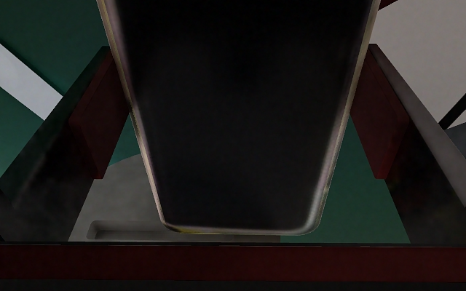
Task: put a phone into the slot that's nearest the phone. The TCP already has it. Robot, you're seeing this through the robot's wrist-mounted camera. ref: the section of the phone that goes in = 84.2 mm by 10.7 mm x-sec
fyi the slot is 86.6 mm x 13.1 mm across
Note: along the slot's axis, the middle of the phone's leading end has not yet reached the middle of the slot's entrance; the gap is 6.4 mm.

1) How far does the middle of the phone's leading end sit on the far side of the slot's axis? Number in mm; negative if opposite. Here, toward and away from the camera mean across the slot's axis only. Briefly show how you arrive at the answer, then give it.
Leading end at x=239, y=227, slot at x=160, y=230
Gap along the axis ≈ 6.4 mm
Pushed straight in, it lands at x=240, y=234
Its miss has a component of 21.8 px closer to the camera
Scale that way ≈ 1.47 px/mm
Offset = 21.8 / 1.47 = 14.8 mm
So: -14.8
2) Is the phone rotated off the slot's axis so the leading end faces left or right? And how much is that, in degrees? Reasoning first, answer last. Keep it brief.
Leading end at x=239, y=227
50 mm back along its center line: x=239, y=168
If it were straight, that would be at x=236, y=167
The difference has a component of 2.2 px right
At about 2.14 px/mm, that's 2.2 / 2.14 = 1.0 mm
Its tail end leans asin(1.0 / 50) = 1° that way, so its leading end points left
So: Left, 1 deg
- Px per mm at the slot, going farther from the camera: 1.4
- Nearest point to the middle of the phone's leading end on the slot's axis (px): x=158, y=224
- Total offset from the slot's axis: 47.0 mm
